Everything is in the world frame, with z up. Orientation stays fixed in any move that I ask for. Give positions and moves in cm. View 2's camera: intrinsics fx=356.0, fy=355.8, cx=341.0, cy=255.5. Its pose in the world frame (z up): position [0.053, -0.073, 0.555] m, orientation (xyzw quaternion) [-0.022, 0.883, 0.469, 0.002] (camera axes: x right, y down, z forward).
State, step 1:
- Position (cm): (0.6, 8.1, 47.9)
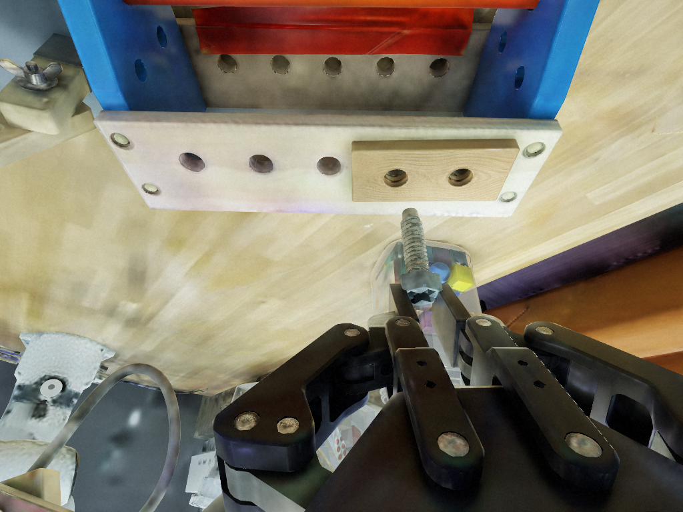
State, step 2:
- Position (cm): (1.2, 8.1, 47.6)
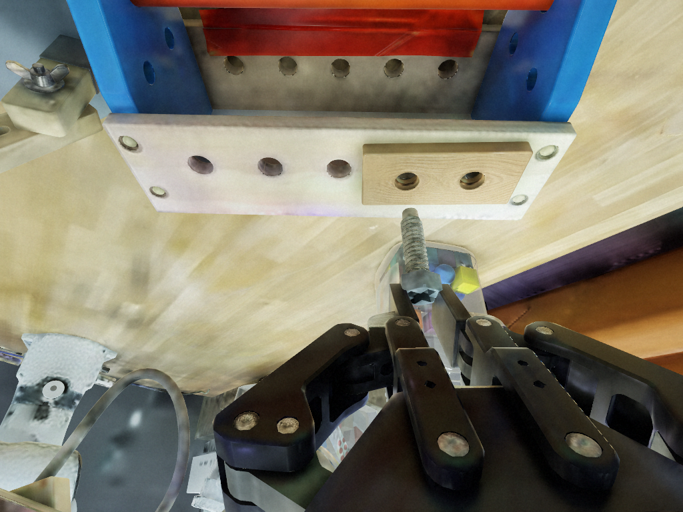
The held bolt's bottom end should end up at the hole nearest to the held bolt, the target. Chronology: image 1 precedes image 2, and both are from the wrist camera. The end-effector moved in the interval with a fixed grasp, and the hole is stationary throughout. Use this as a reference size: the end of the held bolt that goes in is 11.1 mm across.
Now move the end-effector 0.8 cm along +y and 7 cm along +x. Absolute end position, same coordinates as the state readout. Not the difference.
(8.2, 8.9, 47.6)

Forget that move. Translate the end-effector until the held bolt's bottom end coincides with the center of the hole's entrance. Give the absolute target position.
(1.2, 7.9, 45.6)

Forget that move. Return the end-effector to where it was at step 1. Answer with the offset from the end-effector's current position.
(-0.6, 0.0, 0.3)
